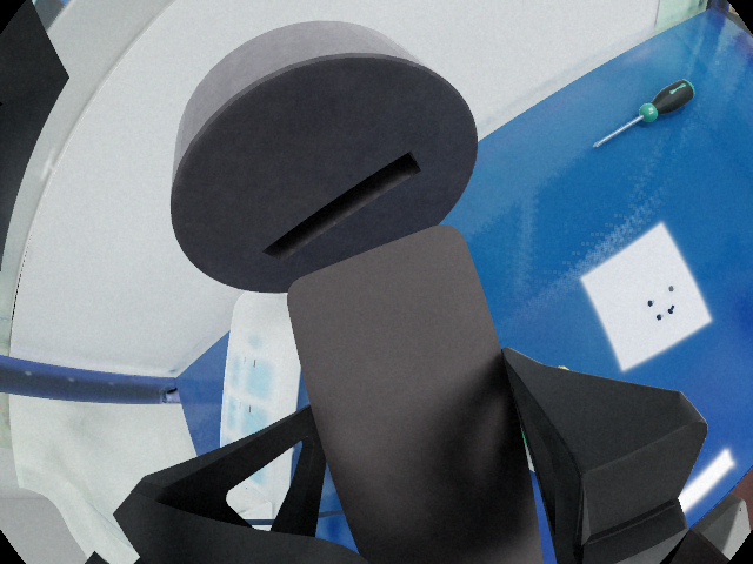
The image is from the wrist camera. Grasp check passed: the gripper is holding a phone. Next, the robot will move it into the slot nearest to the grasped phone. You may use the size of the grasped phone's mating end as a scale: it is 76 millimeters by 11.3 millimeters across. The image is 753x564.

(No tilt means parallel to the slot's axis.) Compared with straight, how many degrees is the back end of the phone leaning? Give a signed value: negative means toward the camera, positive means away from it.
+9.7°

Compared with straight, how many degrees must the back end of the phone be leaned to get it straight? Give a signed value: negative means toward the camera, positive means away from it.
-9.7°

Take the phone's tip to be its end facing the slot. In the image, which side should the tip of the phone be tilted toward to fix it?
Left

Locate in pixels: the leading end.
(367, 256)

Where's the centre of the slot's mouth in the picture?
(338, 210)

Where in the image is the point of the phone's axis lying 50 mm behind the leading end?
(401, 379)

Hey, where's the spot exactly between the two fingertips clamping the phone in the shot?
(406, 394)

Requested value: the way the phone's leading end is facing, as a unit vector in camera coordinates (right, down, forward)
[-0.26, -0.94, 0.24]

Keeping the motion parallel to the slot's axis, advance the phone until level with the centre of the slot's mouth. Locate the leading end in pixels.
(345, 208)

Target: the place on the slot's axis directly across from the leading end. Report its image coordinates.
(360, 258)
